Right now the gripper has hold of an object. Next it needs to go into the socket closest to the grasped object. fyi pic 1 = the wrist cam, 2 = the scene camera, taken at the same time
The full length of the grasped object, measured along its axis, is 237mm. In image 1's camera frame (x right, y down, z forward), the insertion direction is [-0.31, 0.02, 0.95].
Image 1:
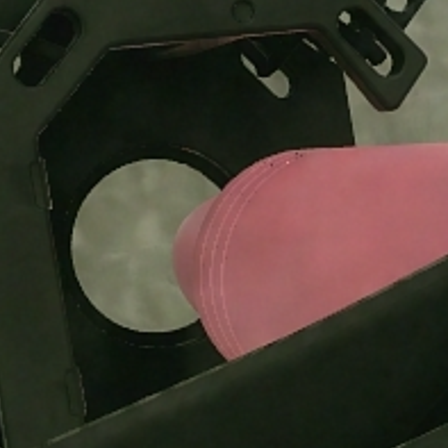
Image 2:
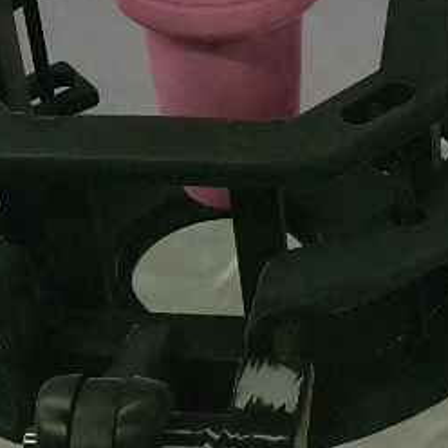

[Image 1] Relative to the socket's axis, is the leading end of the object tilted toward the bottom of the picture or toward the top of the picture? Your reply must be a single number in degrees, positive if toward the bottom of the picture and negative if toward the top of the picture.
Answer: -1
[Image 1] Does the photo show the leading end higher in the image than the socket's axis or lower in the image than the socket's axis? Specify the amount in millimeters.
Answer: Lower, 0.4 mm
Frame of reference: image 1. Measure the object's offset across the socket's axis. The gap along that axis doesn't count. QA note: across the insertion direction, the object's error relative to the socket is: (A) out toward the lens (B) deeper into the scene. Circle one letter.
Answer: B
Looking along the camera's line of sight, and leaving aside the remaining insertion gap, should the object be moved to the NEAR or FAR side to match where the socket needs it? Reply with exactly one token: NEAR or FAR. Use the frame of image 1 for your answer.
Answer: NEAR
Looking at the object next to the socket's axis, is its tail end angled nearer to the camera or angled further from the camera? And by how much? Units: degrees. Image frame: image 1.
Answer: Further, 1°
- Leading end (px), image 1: (220, 255)
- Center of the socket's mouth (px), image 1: (160, 245)
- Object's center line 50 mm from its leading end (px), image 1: (347, 277)
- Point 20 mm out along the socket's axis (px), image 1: (196, 249)
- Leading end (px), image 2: (235, 180)
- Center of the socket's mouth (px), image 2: (216, 252)
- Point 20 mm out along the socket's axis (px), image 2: (203, 146)
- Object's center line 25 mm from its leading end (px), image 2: (224, 42)
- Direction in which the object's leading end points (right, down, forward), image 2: [0.08, 0.74, 0.66]
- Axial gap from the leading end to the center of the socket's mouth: 8.6 mm
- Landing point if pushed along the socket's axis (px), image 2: (240, 225)
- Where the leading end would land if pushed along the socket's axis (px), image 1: (204, 253)
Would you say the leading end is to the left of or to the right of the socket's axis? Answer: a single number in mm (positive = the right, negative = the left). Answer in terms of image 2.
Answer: 4.1
